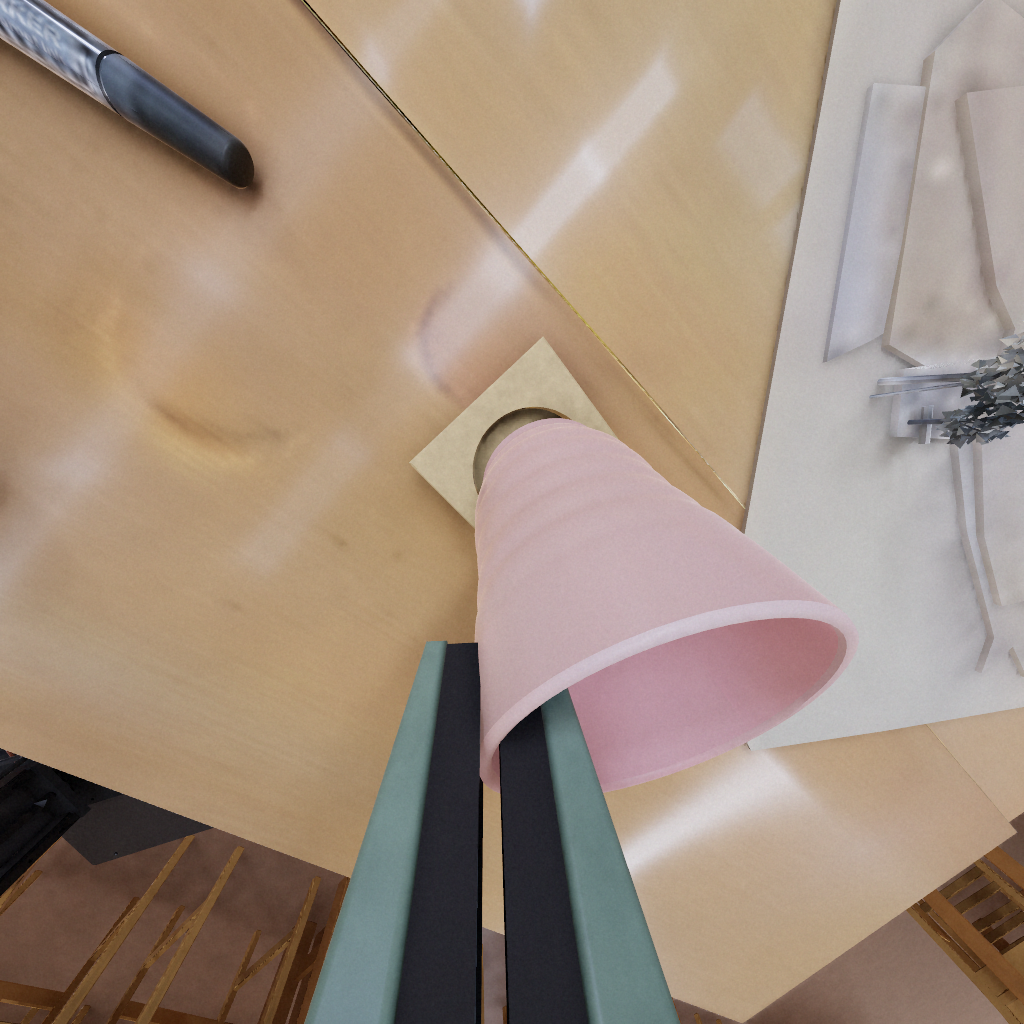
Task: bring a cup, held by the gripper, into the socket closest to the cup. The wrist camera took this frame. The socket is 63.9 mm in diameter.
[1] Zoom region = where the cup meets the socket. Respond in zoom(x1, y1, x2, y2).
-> zoom(200, 110, 800, 710)
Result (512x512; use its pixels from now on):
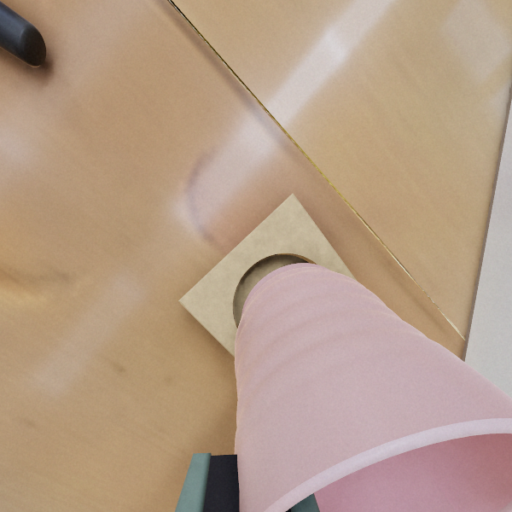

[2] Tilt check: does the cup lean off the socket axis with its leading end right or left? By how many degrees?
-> left, 4°

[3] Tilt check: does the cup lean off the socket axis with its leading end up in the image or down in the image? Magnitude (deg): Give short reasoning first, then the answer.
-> Leading end at (295, 315)
50 mm back along its center line: (329, 376)
If it were straight, that would be at (324, 338)
The difference has a component of 41.3 px down in the image
At about 2.49 px/mm, that's 41.3 / 2.49 = 16.6 mm
Its rear end leans asin(16.6 / 50) = 19° that way, so its leading end points up in the image
Final answer: up, 19°

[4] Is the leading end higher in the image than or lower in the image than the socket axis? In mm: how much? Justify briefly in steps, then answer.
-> Leading end at (295, 315), socket at (285, 308)
Gap along the axis ≈ 17.8 mm
Pushed straight in, it lands at (288, 311)
Its miss has a component of 3.0 px down in the image
Scale that way ≈ 1.62 px/mm
Offset = 3.0 / 1.62 = 1.9 mm
Final answer: lower, 1.9 mm

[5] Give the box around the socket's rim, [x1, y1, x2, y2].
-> [232, 253, 335, 357]

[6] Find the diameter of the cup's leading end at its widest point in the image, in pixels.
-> 109 px

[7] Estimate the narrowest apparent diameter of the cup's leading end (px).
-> 90 px

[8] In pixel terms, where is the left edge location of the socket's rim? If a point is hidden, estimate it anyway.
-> (232, 309)

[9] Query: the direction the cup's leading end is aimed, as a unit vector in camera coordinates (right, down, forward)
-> [-0.18, -0.57, 0.80]
